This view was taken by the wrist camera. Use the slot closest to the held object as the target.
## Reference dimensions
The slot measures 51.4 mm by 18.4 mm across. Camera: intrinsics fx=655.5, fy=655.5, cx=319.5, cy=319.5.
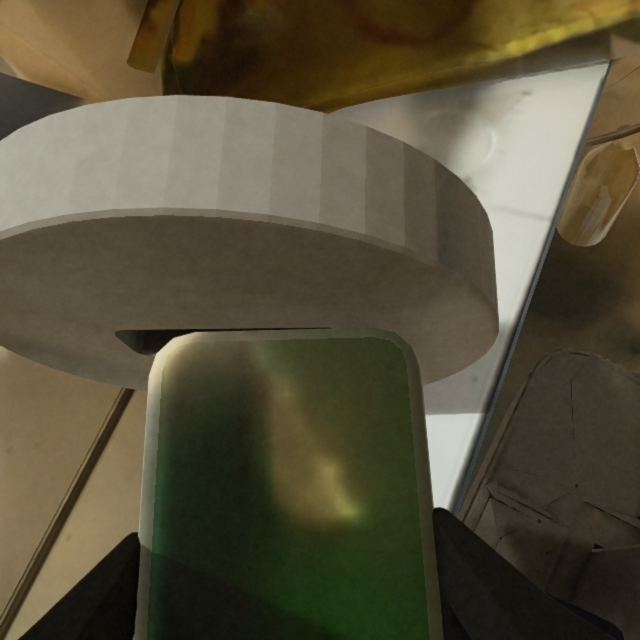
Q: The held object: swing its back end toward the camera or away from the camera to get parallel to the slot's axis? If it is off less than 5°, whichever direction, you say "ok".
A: ok
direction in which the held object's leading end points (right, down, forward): [-0.03, -0.93, 0.37]
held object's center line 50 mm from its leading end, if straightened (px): [270, 633]
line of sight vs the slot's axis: 72°
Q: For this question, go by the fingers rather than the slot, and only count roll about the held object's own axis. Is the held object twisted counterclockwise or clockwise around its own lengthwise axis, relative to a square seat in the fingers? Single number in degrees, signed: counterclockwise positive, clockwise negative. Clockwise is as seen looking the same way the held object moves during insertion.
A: 1
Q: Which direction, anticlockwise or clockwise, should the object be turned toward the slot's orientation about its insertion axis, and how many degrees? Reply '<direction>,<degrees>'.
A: anticlockwise,7
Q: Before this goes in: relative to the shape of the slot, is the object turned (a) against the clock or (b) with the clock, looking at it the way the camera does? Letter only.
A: b
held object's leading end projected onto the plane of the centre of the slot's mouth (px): [287, 303]
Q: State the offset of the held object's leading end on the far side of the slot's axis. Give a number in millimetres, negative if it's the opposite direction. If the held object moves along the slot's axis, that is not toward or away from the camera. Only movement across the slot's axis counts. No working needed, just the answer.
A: -26
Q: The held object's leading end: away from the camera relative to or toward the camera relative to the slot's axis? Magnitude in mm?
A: toward, 26 mm
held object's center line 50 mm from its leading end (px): [290, 633]
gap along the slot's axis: 7 mm
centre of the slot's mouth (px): [233, 342]
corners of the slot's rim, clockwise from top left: [108, 330], [343, 327], [350, 354], [139, 355]
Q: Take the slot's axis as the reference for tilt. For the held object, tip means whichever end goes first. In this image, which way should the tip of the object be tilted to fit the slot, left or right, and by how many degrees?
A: Right, 4 degrees
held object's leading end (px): [285, 338]
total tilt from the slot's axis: 4°
